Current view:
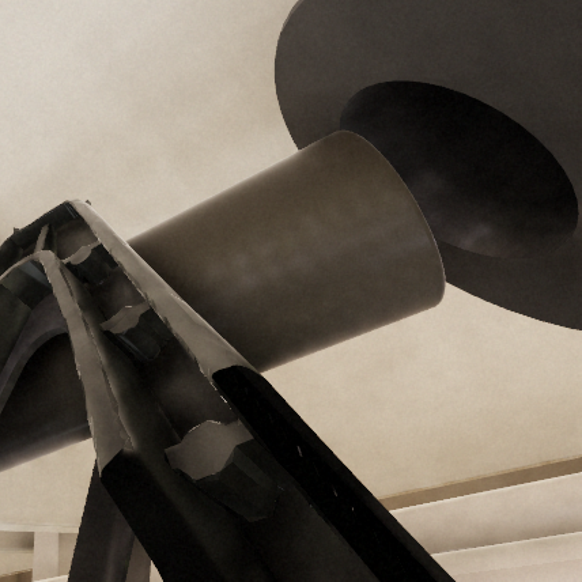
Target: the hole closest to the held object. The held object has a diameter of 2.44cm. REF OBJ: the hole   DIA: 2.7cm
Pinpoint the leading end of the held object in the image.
(382,216)
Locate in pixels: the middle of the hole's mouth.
(433,176)
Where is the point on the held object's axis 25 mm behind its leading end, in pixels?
(204,296)
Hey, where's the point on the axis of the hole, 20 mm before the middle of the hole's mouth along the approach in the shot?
(309,291)
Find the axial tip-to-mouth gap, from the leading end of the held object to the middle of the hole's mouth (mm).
6.2
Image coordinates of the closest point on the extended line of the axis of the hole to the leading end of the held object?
(394,212)
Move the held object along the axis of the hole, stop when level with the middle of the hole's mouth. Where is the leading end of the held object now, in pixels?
(419,182)
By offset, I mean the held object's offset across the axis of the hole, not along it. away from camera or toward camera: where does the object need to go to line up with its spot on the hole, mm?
toward camera, 2.8 mm
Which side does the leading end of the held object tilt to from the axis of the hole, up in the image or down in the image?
Down
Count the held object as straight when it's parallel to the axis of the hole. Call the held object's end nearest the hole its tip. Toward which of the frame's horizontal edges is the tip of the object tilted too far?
Toward the bottom edge
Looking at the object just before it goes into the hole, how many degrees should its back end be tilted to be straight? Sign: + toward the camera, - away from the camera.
+6.9°
